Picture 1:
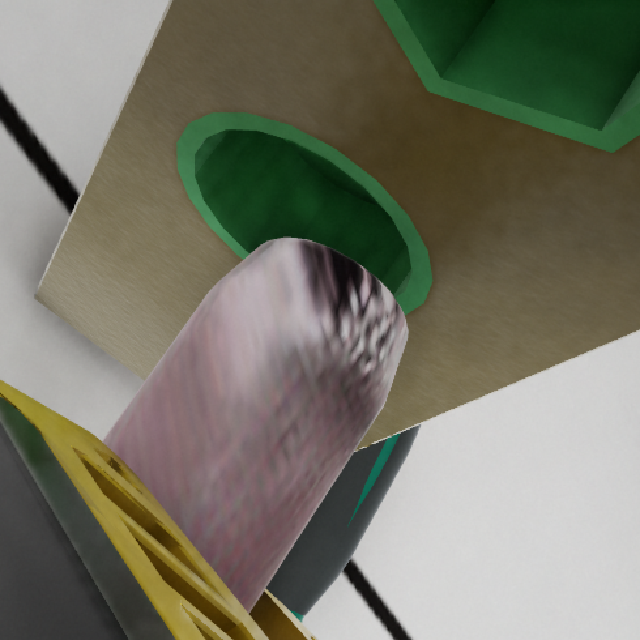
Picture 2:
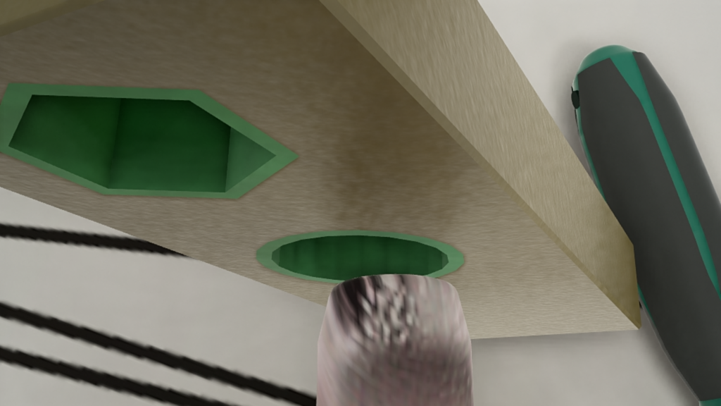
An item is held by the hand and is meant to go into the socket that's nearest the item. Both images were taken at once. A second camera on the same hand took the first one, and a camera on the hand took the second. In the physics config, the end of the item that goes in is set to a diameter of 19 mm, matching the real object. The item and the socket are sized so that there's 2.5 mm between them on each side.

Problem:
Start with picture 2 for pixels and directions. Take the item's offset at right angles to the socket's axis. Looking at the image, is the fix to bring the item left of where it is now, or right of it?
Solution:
The fix is to bring it left.

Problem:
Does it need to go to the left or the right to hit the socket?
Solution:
left

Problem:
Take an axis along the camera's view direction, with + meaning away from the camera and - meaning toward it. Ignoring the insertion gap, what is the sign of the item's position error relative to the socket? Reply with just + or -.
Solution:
-
